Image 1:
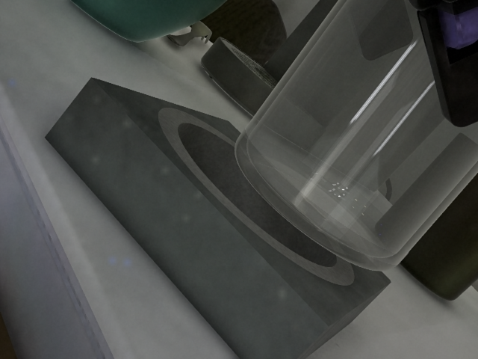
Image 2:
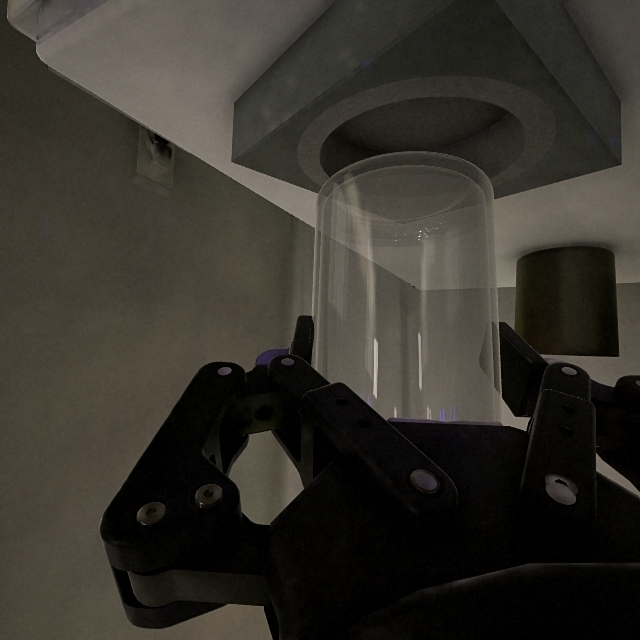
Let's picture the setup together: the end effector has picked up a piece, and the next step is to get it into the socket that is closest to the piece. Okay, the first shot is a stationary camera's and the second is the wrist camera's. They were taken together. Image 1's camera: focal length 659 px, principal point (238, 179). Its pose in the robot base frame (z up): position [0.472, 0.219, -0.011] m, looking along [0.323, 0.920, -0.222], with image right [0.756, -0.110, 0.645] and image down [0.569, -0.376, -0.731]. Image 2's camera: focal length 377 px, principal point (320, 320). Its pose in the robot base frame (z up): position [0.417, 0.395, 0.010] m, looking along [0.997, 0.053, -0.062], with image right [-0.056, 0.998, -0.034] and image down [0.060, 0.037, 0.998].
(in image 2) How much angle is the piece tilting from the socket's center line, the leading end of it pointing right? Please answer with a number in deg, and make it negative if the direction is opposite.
-1.2

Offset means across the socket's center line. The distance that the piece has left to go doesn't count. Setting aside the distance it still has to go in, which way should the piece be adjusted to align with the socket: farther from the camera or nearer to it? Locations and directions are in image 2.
Nearer

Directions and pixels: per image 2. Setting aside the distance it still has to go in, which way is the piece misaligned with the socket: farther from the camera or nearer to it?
Farther
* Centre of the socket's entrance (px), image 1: (259, 192)
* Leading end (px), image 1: (308, 210)
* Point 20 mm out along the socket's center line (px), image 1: (295, 151)
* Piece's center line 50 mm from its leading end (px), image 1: (394, 102)
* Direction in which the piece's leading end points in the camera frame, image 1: [-0.58, 0.77, 0.25]
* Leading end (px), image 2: (400, 193)
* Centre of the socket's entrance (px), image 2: (416, 159)
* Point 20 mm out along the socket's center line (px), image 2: (415, 209)
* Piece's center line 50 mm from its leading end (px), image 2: (400, 305)
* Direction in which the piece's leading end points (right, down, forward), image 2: [0.03, -0.99, 0.14]
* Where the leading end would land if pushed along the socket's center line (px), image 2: (400, 180)
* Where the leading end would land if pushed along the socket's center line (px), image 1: (297, 221)
